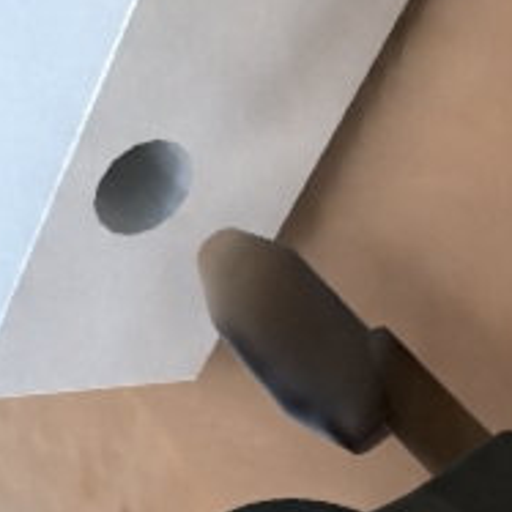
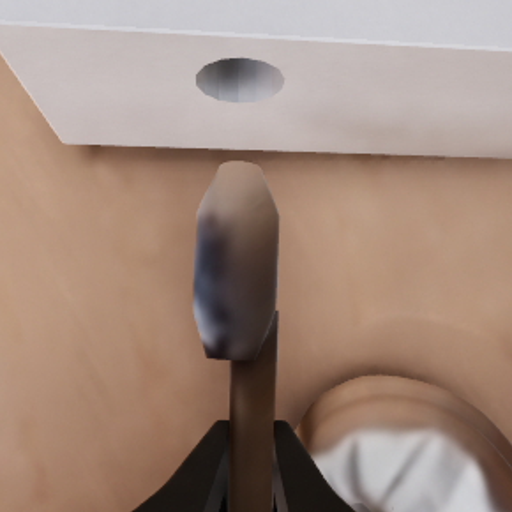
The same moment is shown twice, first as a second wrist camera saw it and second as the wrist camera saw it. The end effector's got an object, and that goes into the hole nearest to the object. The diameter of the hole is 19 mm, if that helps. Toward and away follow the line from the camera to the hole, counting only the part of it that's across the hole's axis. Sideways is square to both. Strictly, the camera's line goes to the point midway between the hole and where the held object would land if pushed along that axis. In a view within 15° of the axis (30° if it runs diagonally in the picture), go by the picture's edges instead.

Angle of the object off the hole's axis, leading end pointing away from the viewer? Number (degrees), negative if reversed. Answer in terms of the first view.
-2
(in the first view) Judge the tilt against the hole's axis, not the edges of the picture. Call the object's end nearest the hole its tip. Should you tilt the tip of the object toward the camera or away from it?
away
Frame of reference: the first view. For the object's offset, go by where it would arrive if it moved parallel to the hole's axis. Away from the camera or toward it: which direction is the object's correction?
Toward the camera.
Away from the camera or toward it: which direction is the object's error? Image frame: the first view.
Away from the camera.
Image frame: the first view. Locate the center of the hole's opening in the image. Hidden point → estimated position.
(145, 188)
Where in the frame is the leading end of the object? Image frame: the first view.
(219, 249)
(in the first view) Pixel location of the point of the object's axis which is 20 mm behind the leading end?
(293, 329)
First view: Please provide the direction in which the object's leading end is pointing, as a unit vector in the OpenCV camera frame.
[-0.63, -0.66, 0.42]
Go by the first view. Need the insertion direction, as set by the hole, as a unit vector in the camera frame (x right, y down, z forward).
[-0.63, -0.64, 0.45]
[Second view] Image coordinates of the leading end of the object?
(240, 167)
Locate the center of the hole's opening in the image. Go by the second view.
(240, 82)
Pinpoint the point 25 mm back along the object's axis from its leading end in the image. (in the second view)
(236, 282)
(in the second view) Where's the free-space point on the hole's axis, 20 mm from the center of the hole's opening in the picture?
(240, 173)
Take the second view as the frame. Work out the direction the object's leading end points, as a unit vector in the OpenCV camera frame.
[0.03, -1.00, 0.07]
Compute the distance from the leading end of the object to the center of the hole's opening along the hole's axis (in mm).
17.4
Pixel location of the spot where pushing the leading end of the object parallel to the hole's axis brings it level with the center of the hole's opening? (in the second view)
(240, 90)
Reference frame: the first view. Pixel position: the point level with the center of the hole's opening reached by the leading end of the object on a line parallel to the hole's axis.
(162, 190)
